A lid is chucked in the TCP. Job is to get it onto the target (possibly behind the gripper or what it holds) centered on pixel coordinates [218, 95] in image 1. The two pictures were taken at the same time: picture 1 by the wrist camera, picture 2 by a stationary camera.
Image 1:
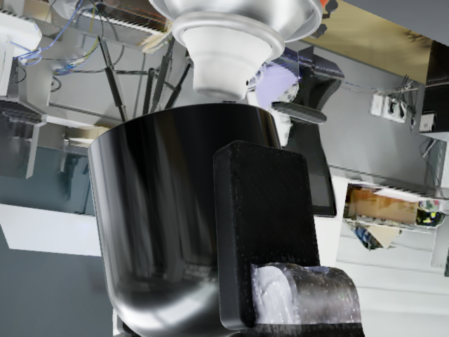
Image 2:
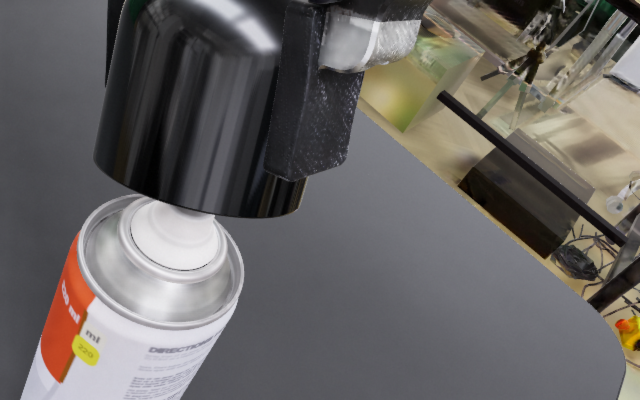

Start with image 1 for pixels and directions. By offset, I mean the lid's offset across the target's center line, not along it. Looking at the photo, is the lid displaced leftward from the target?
Yes
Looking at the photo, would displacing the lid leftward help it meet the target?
No
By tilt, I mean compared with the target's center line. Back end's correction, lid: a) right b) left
b
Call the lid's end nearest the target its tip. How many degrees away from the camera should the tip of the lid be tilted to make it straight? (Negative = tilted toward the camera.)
-14.2°
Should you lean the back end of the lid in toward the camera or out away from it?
away
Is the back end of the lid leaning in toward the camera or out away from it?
toward
